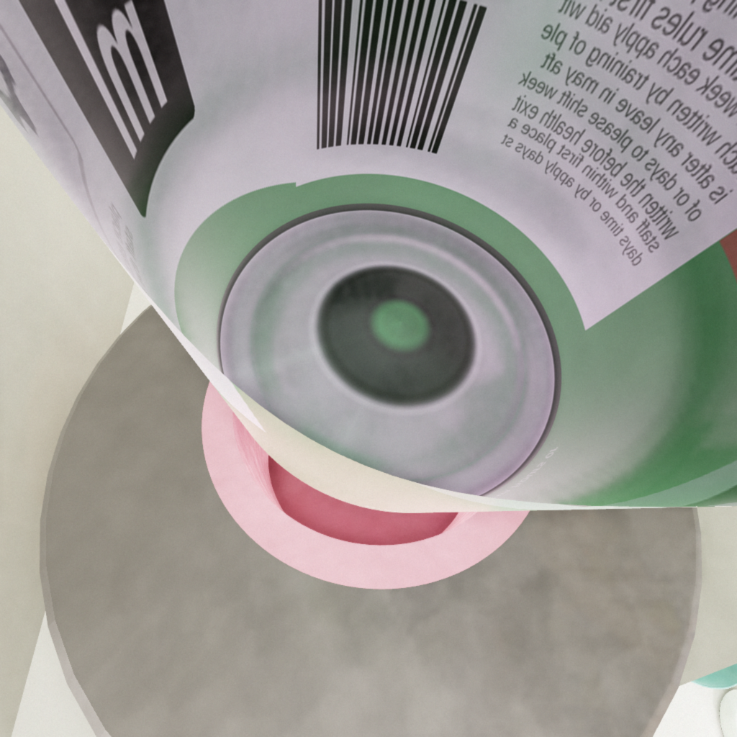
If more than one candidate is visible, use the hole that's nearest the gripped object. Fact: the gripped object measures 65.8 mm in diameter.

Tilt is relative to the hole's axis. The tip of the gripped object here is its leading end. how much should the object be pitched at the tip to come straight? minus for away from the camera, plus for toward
+8.7°
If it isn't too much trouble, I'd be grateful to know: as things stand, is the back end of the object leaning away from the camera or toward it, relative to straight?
Toward
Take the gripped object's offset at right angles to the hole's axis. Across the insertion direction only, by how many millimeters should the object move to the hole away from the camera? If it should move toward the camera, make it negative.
-2 mm
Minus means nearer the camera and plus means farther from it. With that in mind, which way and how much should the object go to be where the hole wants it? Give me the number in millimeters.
-2 mm
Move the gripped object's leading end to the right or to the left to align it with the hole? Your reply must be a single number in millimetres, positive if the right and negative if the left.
-2
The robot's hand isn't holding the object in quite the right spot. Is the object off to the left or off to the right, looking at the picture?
It's off to the right.
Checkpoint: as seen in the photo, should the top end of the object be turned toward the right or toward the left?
left
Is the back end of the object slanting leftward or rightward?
It slants rightward.
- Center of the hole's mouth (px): (377, 386)
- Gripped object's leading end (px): (395, 335)
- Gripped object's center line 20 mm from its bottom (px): (428, 265)
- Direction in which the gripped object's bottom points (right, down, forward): [-0.16, 0.41, 0.90]
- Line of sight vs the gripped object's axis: 33.8°
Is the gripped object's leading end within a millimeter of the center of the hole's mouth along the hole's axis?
No
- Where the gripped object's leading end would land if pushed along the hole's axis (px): (388, 381)
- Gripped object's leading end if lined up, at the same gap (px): (383, 340)
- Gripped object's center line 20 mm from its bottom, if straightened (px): (410, 248)
